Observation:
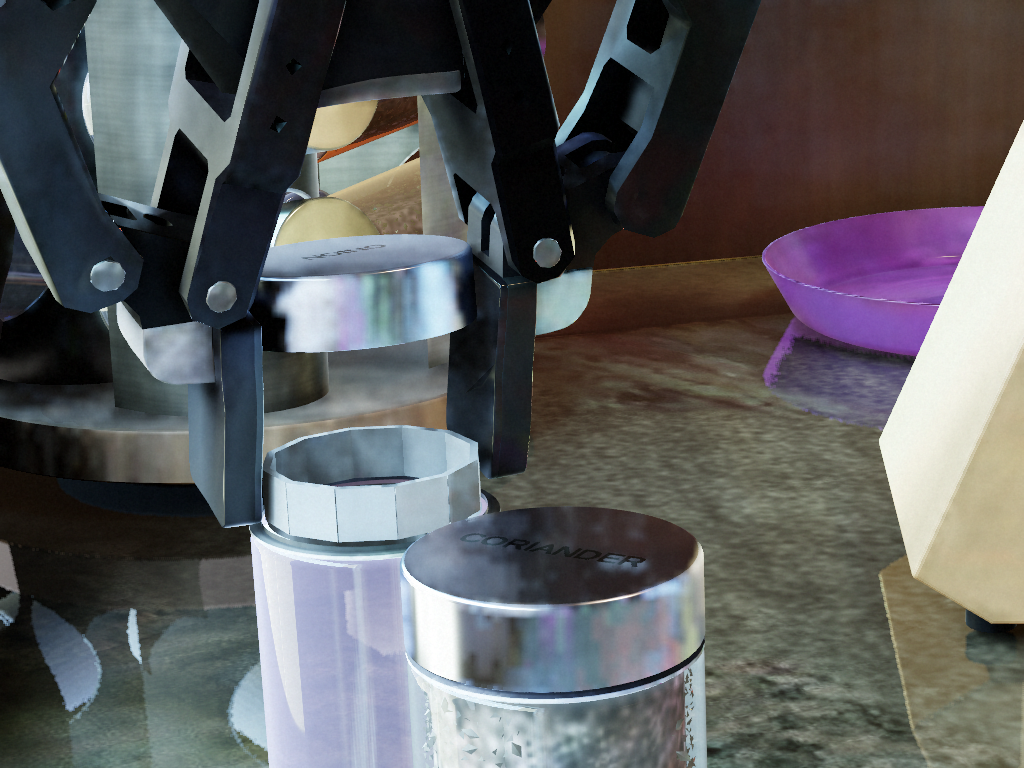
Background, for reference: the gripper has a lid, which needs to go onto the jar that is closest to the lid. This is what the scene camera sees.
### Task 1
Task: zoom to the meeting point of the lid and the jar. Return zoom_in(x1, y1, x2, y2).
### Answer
zoom_in(150, 150, 540, 540)
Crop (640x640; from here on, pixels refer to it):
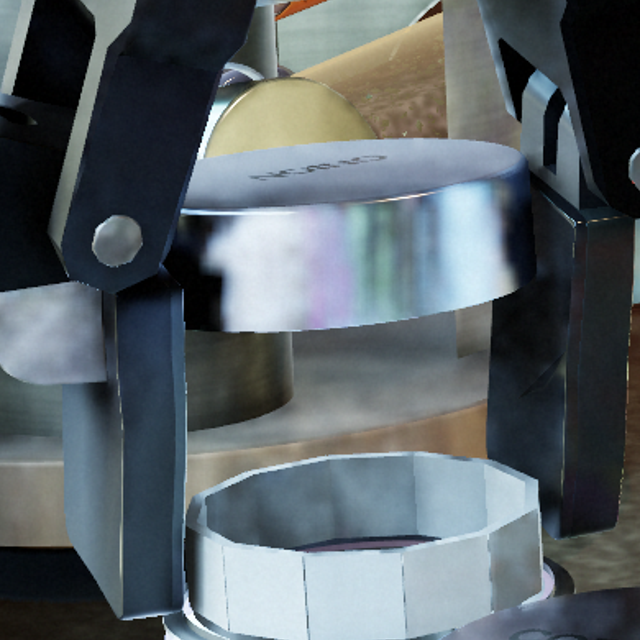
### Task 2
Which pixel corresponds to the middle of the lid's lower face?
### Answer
[331, 289]
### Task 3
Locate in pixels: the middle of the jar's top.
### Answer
[363, 501]
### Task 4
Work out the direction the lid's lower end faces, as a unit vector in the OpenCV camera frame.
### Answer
[0.07, 0.97, 0.21]
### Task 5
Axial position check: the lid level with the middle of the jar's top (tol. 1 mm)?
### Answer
no
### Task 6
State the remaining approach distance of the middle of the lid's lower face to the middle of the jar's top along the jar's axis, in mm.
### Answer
20.7 mm
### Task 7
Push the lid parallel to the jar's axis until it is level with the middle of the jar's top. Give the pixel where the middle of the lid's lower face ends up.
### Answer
[343, 478]
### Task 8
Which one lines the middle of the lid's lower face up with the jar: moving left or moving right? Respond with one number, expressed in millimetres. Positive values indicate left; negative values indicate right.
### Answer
-1.9
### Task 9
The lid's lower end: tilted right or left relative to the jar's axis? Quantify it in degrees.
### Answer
right, 1°
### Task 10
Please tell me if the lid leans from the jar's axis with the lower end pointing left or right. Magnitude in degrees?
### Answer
right, 1°
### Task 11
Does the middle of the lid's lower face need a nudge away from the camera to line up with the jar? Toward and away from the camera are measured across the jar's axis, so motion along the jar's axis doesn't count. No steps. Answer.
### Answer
no
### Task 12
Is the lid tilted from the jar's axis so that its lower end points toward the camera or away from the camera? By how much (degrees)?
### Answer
toward, 3°
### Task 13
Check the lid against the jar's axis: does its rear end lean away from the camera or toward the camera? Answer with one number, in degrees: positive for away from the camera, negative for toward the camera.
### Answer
3
